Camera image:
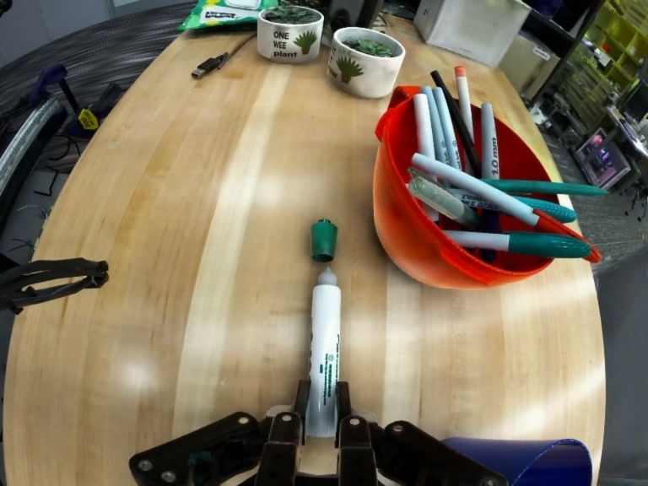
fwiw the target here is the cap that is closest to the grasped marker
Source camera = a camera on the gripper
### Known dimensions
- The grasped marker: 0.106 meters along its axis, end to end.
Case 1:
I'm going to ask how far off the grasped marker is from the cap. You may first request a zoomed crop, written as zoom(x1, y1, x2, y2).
zoom(270, 220, 390, 340)
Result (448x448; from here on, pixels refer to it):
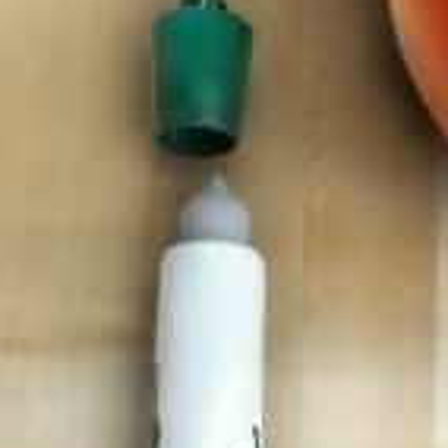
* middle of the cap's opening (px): (197, 142)
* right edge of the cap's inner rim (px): (236, 143)
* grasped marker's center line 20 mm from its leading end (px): (212, 283)
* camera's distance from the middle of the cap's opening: 18.8 cm
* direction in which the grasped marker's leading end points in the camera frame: [0.04, -0.90, 0.44]
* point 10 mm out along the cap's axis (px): (194, 195)
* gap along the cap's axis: 5.7 mm
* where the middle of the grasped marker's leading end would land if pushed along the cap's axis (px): (217, 142)

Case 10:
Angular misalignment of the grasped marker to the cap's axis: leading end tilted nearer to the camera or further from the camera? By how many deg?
1° further

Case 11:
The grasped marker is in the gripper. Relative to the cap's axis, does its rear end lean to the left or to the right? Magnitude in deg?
0°

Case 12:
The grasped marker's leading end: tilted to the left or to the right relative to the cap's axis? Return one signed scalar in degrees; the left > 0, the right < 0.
0
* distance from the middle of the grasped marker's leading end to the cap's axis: 3.5 mm
